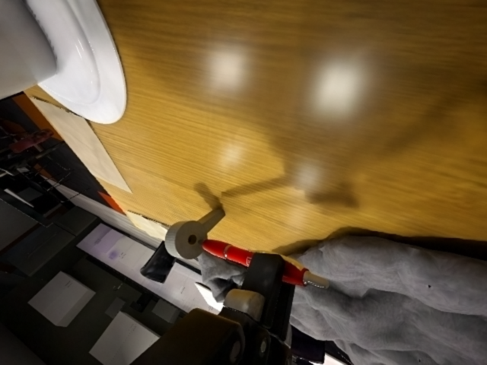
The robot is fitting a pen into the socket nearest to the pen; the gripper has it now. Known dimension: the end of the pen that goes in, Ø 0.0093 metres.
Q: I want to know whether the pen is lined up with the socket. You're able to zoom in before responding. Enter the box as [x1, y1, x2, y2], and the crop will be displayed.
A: [160, 170, 260, 270]
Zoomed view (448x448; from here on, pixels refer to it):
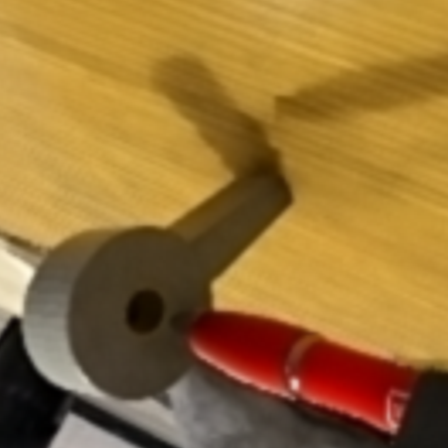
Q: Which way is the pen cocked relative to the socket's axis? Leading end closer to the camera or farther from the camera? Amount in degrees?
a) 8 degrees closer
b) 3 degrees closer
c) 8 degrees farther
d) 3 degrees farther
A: d
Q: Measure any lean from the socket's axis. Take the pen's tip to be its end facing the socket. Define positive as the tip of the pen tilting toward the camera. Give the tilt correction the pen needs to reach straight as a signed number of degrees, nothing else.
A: 3
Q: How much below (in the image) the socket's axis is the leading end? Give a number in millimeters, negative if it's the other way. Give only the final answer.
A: 1.8
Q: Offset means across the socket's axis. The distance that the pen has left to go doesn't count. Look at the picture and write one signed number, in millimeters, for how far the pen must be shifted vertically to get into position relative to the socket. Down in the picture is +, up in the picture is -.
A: -1.8 mm
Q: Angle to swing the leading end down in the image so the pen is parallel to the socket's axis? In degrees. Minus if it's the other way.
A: 6
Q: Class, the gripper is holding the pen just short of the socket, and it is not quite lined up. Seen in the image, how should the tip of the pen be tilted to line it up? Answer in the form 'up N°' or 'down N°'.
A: down 6°
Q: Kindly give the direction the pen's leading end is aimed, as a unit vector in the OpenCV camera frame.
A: [-0.68, 0.07, 0.73]
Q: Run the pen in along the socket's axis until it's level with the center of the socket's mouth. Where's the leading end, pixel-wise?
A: (150, 319)
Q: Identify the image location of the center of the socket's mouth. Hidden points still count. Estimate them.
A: (145, 311)
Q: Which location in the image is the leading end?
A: (177, 321)
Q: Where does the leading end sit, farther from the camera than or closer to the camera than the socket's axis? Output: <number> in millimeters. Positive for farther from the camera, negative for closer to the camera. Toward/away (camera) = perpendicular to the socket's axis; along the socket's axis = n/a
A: 1.6
